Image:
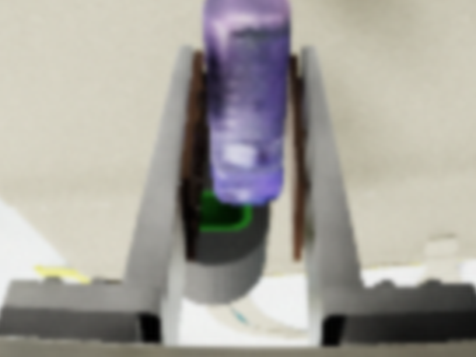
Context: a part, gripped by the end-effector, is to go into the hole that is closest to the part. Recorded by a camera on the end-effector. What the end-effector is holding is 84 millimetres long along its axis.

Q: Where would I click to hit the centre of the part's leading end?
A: [248, 191]
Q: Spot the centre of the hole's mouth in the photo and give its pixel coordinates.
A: [211, 210]
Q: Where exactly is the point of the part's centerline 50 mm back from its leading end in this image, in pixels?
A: [247, 92]
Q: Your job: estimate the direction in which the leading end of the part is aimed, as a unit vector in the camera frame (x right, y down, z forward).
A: [0.01, 0.65, 0.76]
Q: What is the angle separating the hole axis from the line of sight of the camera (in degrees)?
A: 25°
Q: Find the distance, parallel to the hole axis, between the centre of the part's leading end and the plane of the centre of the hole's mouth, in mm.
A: Can't tell exactly from this far: roughly 0 to 30 mm. A closer look would help.
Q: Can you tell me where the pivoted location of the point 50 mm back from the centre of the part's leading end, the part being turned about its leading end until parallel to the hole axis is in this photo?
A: [253, 104]
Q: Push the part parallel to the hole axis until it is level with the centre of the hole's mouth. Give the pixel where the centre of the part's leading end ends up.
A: [246, 225]
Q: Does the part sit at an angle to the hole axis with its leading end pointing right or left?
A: right
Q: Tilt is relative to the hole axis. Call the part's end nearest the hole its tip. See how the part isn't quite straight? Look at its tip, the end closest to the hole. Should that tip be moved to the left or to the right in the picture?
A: Left
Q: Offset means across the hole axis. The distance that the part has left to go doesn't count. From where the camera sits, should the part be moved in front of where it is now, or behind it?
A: behind
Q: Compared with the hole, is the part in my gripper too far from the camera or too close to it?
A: It's too close to the camera.
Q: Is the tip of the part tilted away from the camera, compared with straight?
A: No
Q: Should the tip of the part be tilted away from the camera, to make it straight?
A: Yes
